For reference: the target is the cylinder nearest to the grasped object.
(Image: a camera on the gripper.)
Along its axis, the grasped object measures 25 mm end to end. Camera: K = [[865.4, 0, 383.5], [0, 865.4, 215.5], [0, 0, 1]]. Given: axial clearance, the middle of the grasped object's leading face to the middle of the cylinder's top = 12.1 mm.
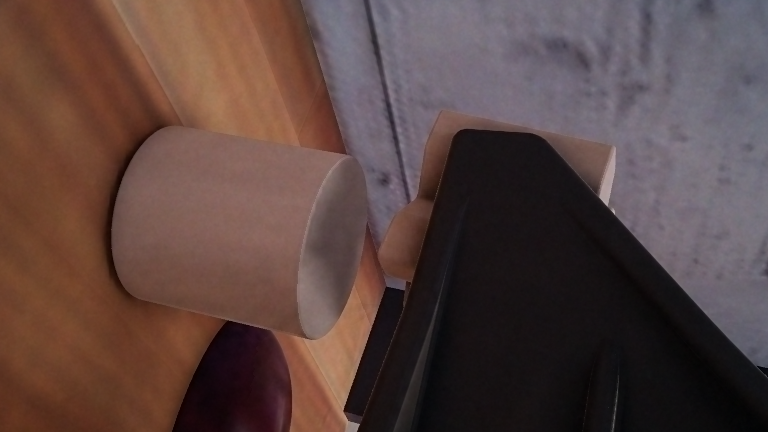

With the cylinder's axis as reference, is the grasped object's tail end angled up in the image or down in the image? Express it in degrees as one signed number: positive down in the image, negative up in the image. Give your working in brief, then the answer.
Leading end at (425, 219)
10 mm back along its center line: (488, 236)
If it were straight, that would be at (490, 231)
The difference has a component of 4.8 px down in the image
At about 6.87 px/mm, that's 4.8 / 6.87 = 0.7 mm
Its tail end leans asin(0.7 / 10) = 4° that way, so its leading end points up in the image
Answer: 4
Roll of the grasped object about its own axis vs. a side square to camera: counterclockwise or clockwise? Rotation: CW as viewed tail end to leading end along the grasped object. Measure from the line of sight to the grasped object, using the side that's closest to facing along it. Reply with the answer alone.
Clockwise
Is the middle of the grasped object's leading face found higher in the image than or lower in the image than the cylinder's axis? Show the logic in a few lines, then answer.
Leading end at (425, 219), cylinder at (337, 248)
Gap along the axis ≈ 12.1 mm
Pushed straight on, it lands at (349, 205)
Its miss has a component of 45.0 px up in the image
Scale that way ≈ 6.59 px/mm
Offset = 45.0 / 6.59 = 6.8 mm
Answer: Higher
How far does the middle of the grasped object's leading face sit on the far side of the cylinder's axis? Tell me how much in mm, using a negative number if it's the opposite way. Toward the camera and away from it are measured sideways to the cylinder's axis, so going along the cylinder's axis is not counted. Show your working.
Leading end at (425, 219), cylinder at (337, 248)
Gap along the axis ≈ 12.1 mm
Pushed straight on, it lands at (349, 205)
Its miss has a component of 3.7 px away from the camera
Scale that way ≈ 2.04 px/mm
Offset = 3.7 / 2.04 = 1.8 mm
Answer: 1.8
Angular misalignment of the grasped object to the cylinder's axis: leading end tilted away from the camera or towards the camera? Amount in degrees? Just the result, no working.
6 deg away
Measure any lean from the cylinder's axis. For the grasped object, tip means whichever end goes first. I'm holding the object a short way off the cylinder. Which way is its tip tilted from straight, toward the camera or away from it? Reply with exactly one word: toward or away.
away
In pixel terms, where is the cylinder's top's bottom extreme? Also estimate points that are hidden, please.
(318, 341)
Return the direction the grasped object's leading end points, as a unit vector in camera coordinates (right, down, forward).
[-0.90, -0.24, 0.37]
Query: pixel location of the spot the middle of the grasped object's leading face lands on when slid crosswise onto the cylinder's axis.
(413, 264)
